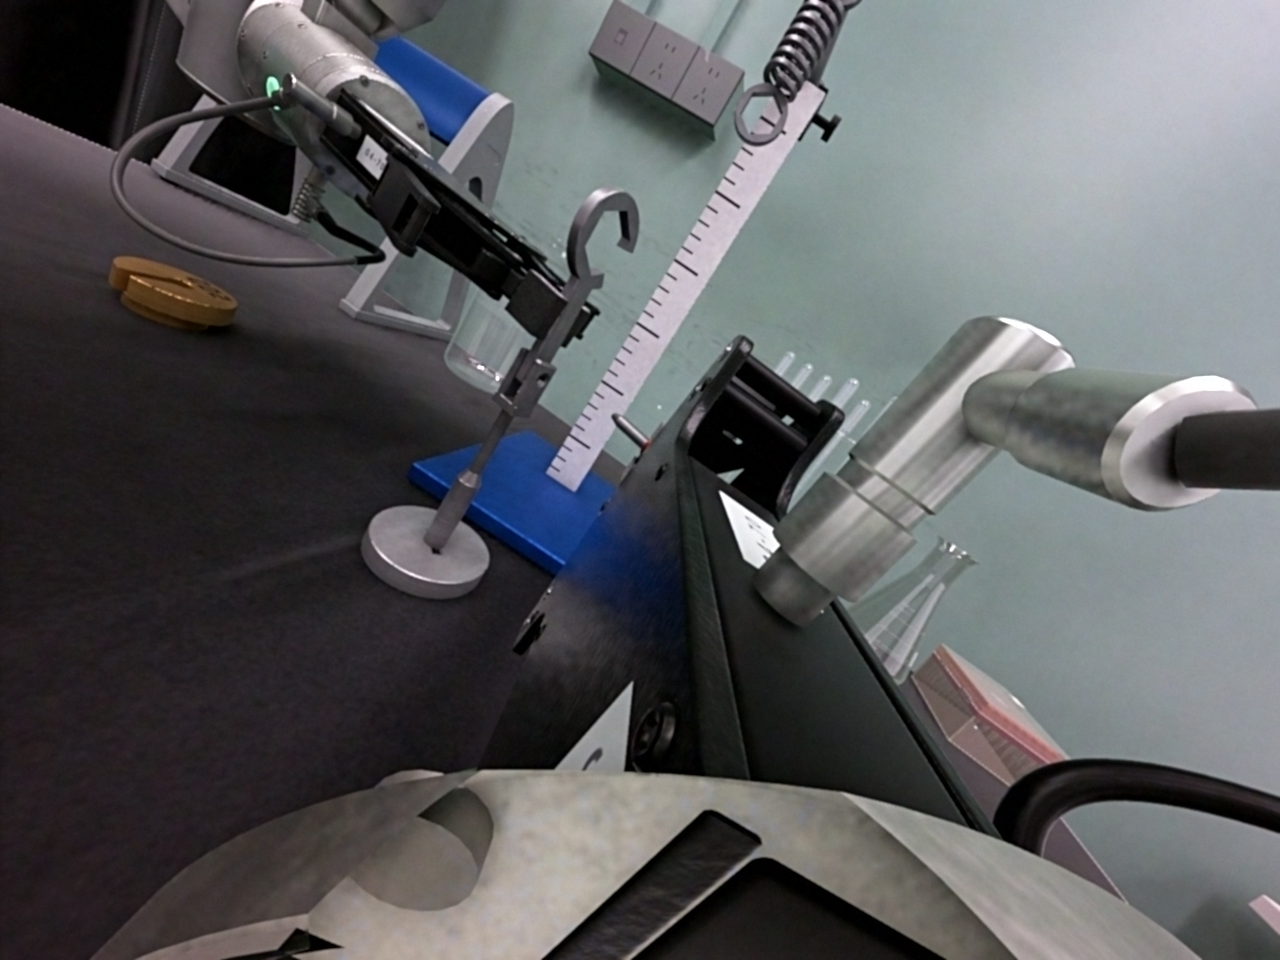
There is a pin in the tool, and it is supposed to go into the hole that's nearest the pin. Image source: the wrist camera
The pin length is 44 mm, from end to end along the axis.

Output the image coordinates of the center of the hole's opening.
[542, 380]

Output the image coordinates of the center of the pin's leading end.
[613, 415]

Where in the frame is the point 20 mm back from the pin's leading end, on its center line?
[646, 445]

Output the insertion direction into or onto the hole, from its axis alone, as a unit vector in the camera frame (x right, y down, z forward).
[-0.73, -0.62, 0.29]

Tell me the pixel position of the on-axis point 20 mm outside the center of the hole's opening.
[575, 407]

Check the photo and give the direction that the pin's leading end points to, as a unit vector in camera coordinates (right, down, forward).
[-0.65, -0.63, 0.42]

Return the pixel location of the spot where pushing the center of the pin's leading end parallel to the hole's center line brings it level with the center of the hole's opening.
[554, 367]

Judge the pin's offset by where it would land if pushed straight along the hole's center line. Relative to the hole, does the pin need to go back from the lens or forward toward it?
Forward toward the lens, 1.5 mm.

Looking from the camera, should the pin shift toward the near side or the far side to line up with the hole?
Near side

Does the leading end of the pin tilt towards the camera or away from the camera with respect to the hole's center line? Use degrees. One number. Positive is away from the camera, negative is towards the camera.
+8

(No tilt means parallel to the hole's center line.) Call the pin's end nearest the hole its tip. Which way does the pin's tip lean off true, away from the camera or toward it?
Away
